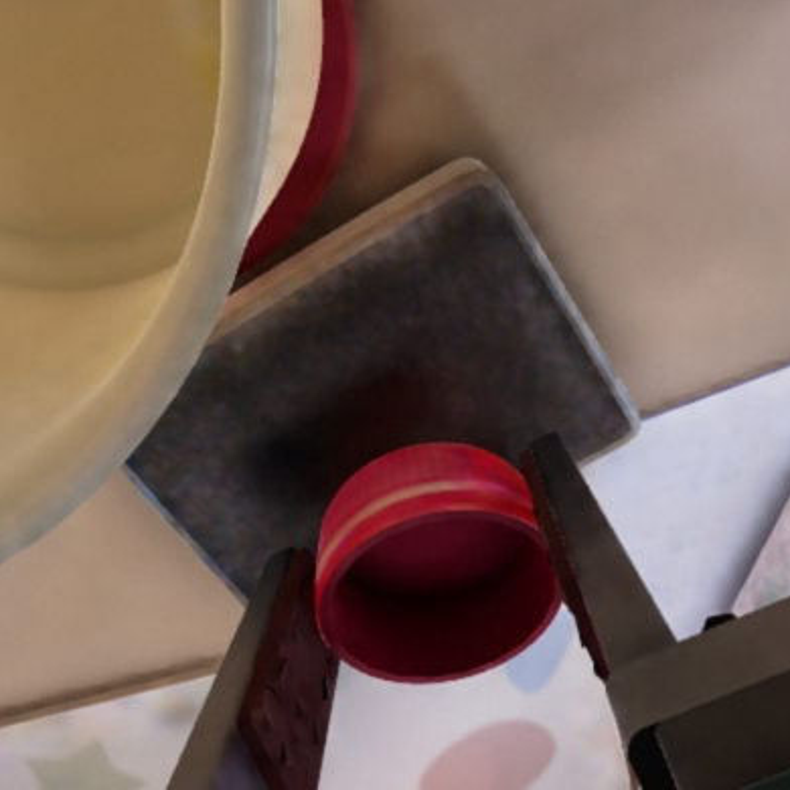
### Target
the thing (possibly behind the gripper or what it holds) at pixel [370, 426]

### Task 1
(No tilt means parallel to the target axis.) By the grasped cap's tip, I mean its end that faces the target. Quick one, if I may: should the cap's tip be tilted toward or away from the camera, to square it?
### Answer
Away
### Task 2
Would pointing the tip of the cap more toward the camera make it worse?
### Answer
Yes
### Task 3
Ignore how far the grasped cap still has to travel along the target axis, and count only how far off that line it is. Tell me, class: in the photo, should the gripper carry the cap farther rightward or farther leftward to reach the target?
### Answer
It should carry it farther leftward.
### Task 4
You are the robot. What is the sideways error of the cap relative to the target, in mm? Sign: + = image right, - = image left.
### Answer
+9.1 mm
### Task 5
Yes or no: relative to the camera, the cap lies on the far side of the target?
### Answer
Yes
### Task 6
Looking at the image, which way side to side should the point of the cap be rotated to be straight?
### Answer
Right
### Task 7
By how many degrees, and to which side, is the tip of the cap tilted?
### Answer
3° to the left
